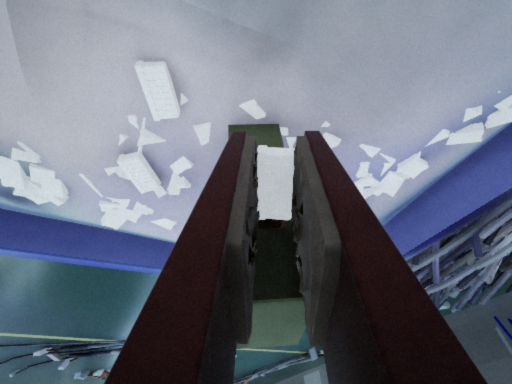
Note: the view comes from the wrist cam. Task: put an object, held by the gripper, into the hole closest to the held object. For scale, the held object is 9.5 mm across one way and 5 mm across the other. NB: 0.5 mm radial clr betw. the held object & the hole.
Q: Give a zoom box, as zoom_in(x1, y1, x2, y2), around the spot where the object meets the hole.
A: zoom_in(210, 130, 340, 260)
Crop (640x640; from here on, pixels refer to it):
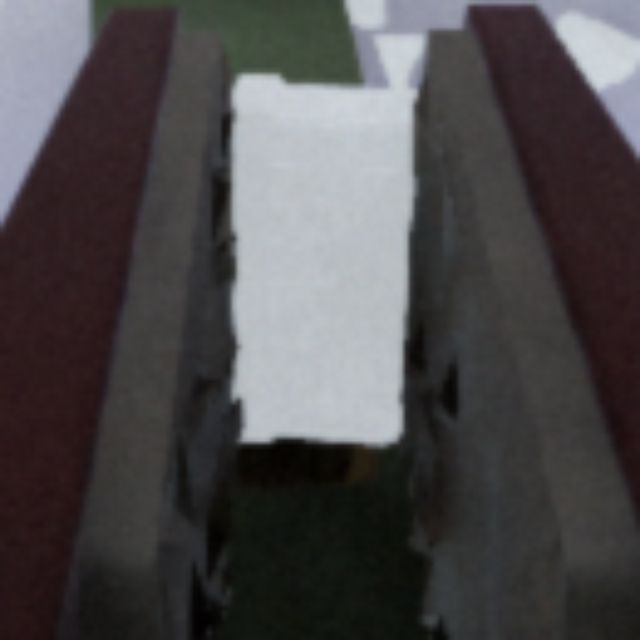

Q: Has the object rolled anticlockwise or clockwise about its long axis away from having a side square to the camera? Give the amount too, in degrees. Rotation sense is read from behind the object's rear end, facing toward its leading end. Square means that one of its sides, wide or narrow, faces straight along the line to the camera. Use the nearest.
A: clockwise, 5 deg

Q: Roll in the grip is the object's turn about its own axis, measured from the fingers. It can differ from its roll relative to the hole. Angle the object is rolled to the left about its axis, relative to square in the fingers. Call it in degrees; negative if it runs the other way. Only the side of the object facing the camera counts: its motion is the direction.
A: 7

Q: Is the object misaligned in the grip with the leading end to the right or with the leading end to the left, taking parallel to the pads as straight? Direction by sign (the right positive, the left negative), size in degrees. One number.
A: 0

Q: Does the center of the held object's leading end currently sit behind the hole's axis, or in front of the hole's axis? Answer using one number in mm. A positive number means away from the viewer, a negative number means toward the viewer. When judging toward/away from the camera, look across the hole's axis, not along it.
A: 0.8

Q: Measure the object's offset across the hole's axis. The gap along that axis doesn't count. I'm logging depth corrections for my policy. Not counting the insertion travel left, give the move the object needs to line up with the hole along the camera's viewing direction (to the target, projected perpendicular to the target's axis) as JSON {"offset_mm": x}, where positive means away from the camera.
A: {"offset_mm": -0.8}

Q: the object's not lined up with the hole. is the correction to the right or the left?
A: to the left

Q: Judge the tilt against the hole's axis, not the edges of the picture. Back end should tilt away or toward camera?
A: toward

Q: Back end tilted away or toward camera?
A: away

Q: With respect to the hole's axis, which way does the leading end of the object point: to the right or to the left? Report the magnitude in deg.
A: right, 4 deg

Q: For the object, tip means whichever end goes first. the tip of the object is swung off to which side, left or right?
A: right

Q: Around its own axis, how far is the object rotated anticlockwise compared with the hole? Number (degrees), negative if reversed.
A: -13

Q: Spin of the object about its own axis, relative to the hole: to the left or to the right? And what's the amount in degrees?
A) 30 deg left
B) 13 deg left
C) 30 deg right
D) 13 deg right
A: B
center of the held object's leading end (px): [319, 423]
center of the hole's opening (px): [277, 444]
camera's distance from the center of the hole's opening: 8.0 cm
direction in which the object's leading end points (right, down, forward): [0.02, 0.85, 0.52]
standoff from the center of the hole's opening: 1.2 mm
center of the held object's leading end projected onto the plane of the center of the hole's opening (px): [318, 436]
